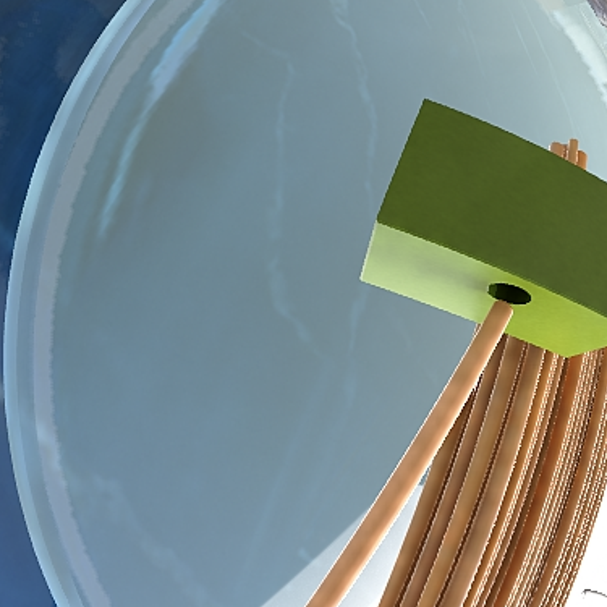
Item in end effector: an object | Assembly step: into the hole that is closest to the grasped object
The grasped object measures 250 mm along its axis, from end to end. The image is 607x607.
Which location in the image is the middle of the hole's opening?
(508,294)
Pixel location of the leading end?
(505,304)
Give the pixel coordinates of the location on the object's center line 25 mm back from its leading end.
(454,395)
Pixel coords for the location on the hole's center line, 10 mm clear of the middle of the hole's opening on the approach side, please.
(500,332)
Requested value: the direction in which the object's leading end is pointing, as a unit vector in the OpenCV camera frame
[0.52, -0.85, 0.13]
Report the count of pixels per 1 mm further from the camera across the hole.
1.7
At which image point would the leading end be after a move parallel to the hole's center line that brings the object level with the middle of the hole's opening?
(507,294)
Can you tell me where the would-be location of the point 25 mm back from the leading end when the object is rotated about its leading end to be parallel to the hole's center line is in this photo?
(479,406)
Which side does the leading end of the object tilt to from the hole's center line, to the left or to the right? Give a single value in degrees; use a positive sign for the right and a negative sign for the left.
+14
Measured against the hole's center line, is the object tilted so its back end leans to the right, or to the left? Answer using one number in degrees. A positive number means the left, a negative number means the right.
+14
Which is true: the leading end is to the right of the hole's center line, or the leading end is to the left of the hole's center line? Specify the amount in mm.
0.4 mm left
